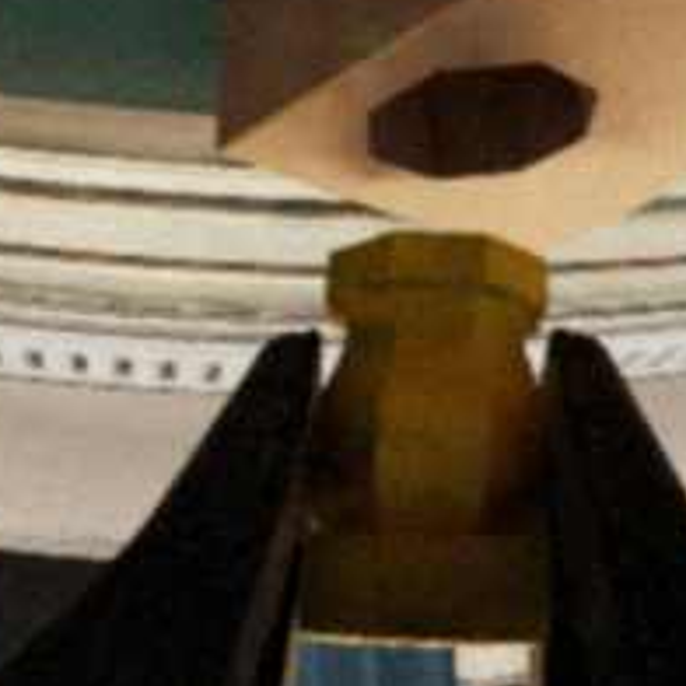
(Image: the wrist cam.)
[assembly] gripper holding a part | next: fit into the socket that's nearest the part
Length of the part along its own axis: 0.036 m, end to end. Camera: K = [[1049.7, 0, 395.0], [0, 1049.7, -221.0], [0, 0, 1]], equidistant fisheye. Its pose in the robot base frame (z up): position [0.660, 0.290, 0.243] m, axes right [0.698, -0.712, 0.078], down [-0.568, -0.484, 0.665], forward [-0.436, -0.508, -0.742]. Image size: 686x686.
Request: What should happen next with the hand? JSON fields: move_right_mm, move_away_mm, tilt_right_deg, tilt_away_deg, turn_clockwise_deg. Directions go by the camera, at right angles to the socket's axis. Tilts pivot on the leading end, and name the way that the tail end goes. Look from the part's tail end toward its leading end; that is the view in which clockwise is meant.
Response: {"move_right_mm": 6.0, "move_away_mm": -4.5, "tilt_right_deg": 7, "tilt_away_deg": 1, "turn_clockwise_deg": 0}

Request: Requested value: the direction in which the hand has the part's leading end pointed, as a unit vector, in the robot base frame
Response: [0.09, -0.09, -0.99]

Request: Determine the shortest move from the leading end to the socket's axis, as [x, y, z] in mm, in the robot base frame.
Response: [7.5, -0.4, 0.0]

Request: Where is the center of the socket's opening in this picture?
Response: (481,126)

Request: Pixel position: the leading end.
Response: (437,270)

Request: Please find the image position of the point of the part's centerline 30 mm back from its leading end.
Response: (425,580)

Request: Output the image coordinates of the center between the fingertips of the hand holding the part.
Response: (432,387)

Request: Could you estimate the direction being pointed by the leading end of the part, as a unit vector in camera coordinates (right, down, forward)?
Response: [0.05, -0.67, 0.74]

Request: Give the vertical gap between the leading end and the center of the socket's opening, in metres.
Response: 0.0129 m

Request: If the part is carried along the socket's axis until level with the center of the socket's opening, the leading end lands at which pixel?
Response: (424,154)
